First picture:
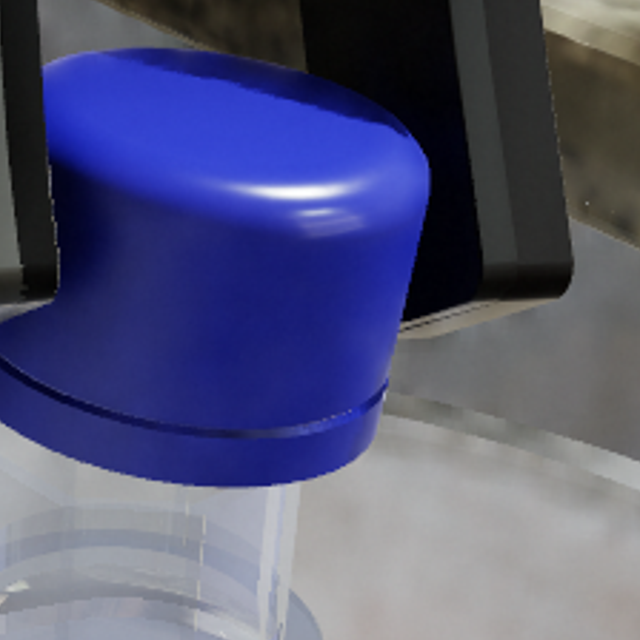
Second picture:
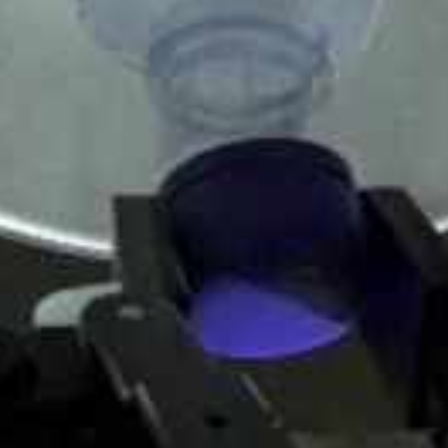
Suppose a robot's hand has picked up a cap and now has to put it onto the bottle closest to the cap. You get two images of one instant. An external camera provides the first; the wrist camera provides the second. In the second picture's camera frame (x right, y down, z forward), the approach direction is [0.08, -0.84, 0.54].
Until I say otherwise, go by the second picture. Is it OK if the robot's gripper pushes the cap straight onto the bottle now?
Not yet. Tilt the cap's tail end 7° left, pivoting on its leading end. Move the cap 2.6 mm left. Then push it straight on.
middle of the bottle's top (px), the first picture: [134, 422]
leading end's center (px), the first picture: [165, 383]
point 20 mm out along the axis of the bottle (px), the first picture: [150, 181]
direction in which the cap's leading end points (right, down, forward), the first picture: [-0.10, 0.87, 0.48]
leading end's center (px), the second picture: [255, 195]
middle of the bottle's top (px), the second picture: [238, 182]
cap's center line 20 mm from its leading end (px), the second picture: [271, 308]
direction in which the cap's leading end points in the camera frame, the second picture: [-0.05, -0.83, 0.55]
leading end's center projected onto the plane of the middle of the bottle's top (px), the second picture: [255, 181]
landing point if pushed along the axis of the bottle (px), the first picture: [163, 414]
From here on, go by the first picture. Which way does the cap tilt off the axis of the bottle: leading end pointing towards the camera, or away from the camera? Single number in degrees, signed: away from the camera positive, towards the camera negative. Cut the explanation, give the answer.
-3
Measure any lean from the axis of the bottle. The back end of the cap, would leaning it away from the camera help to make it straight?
No
